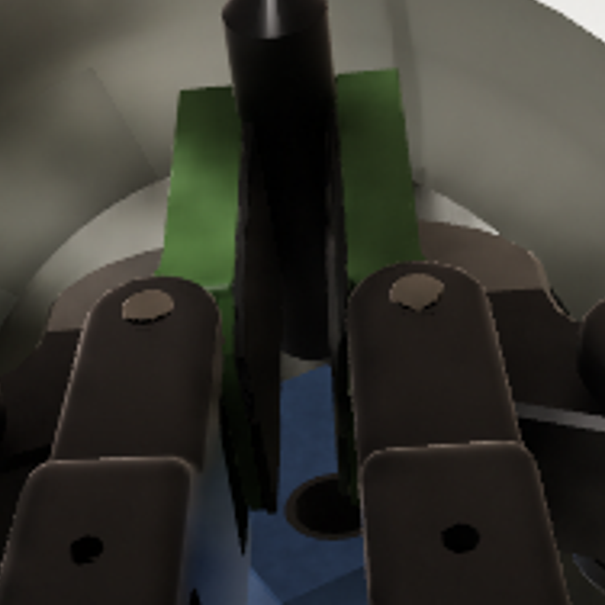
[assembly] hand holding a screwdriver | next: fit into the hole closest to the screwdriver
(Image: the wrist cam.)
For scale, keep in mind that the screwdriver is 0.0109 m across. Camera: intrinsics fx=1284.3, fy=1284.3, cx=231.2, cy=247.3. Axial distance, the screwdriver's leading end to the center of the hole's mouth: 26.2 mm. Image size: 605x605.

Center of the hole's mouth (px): (337, 505)
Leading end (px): (316, 344)
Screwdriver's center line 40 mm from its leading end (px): (284, 88)
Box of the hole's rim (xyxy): [293, 478, 381, 534]
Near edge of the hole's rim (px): (341, 533)
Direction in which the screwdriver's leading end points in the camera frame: [0.13, 0.74, 0.66]
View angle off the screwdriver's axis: 44 degrees
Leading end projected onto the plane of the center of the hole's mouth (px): (337, 507)
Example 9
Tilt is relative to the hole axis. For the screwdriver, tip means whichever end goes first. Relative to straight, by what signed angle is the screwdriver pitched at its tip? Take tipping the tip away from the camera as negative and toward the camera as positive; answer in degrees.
-15°
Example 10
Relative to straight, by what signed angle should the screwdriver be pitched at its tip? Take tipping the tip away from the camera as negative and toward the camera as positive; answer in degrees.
+15°
